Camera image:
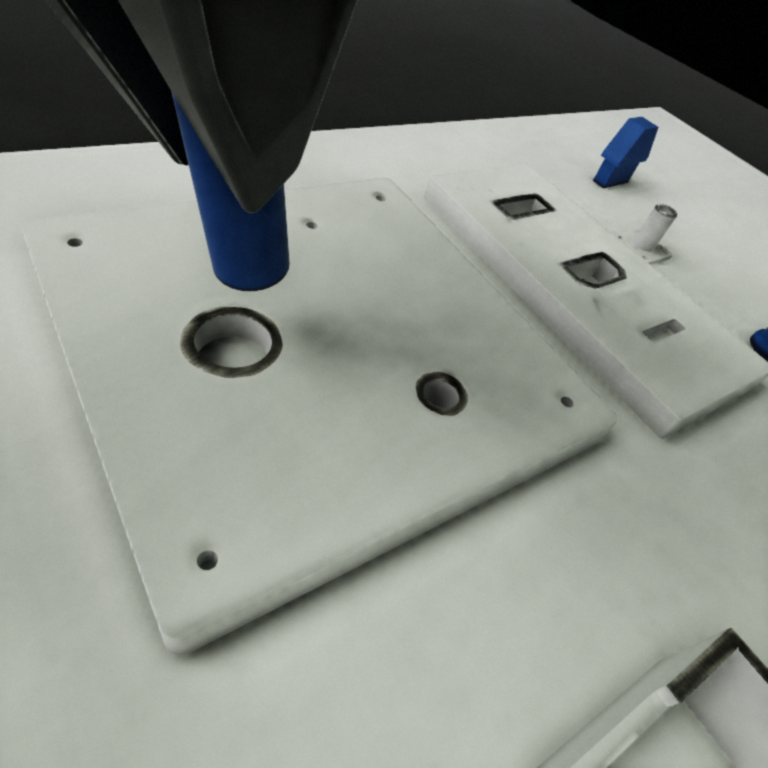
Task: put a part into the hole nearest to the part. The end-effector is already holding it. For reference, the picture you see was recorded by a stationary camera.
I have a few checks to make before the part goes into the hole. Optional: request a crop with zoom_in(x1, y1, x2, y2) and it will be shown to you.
zoom_in(80, 180, 380, 480)
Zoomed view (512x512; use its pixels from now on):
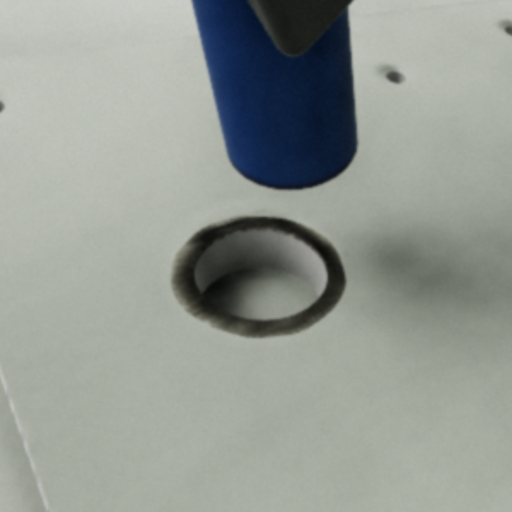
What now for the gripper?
Swing the part's top 7.8° to the right and 6.4° away from the viewer, pivoting on its leading end. Shift the part 3.4 mm to the left and 3.4 mm toward the viewer. Then guide it straight in.
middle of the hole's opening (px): (262, 271)
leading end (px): (293, 145)
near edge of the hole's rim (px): (260, 320)
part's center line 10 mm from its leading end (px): (283, 80)
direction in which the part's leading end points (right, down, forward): [-0.09, 0.55, 0.83]
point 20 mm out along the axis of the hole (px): (263, 153)
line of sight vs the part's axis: 45.6°
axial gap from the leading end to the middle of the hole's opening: 18.9 mm
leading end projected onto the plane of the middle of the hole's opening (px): (288, 255)
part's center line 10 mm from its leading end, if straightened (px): (295, 75)
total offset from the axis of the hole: 4.8 mm
